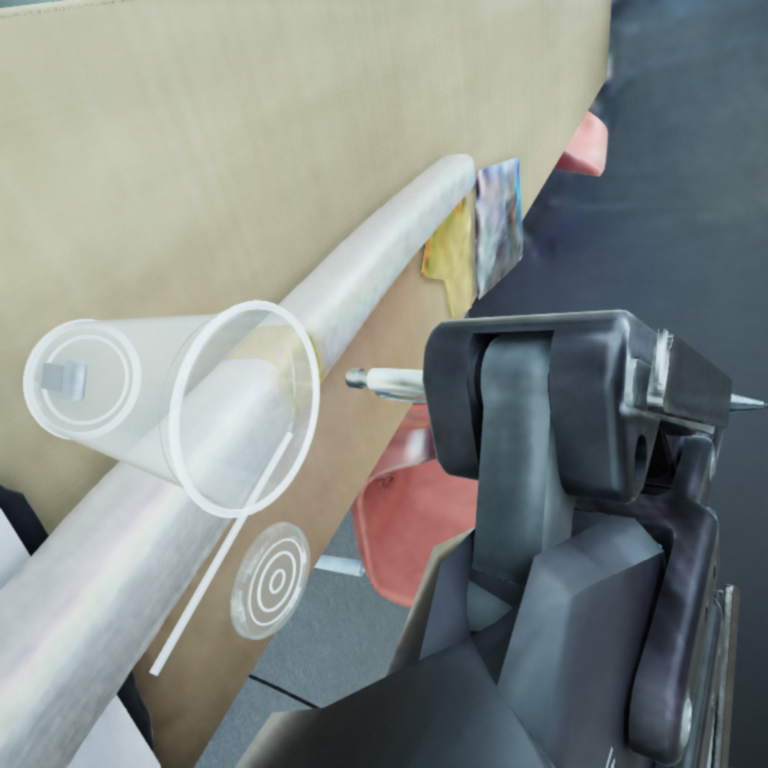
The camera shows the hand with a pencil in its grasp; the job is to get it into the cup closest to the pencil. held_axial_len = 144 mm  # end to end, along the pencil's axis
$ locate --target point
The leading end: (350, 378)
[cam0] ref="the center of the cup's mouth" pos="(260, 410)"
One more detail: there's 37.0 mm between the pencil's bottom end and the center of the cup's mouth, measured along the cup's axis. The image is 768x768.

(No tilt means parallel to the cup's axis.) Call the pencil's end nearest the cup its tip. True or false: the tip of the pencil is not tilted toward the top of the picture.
True
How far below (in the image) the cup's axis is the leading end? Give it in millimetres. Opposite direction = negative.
-19.1
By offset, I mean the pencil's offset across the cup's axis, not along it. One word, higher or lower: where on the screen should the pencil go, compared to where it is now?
lower
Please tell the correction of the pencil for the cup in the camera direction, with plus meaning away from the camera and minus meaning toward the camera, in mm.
-8.1 mm
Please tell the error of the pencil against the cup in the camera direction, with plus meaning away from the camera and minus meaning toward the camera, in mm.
+8.1 mm
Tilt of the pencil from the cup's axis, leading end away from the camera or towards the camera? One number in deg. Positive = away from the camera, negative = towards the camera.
9
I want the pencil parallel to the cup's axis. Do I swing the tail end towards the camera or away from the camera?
Away
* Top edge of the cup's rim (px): (276, 312)
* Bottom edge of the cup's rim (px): (245, 509)
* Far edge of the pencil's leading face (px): (356, 379)
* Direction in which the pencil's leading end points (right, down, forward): [-0.82, -0.05, 0.57]
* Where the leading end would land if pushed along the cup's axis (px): (279, 368)
